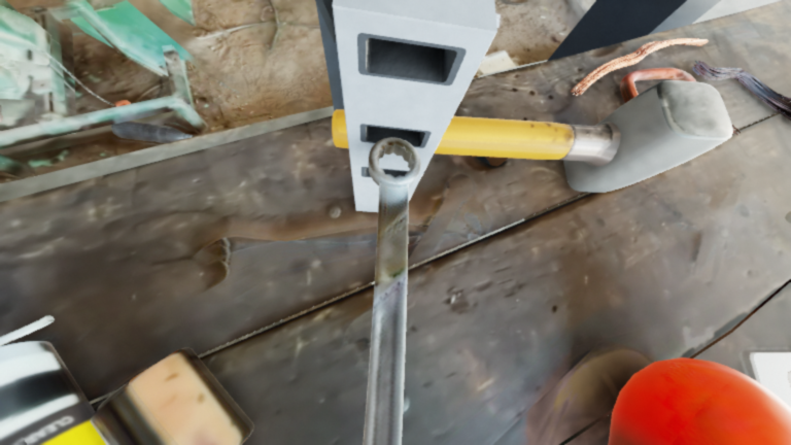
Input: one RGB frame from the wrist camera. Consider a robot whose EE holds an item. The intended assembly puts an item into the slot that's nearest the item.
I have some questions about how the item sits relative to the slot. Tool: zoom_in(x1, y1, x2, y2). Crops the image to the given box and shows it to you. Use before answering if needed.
zoom_in(300, 80, 550, 330)
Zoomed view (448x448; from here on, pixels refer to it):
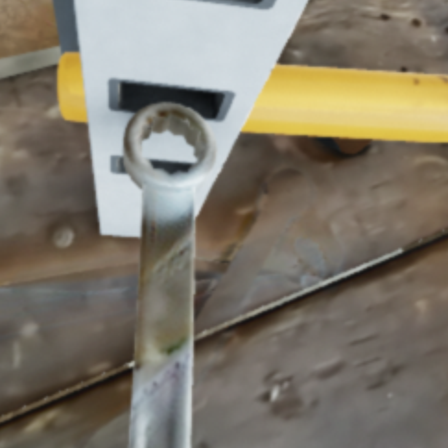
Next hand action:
Move the item 4 mm closer to the camera. Then guide it straight in.
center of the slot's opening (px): (169, 101)
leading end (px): (169, 111)
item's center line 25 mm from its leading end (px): (164, 205)
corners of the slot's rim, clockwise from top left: (117, 81), (226, 93), (215, 119), (117, 109)
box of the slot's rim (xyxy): [117, 81, 226, 119]
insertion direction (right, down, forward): [0.04, -0.97, 0.26]
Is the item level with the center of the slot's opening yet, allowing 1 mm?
yes
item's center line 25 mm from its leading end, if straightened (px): (165, 206)
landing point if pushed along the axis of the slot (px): (169, 110)
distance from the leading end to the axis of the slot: 4 mm
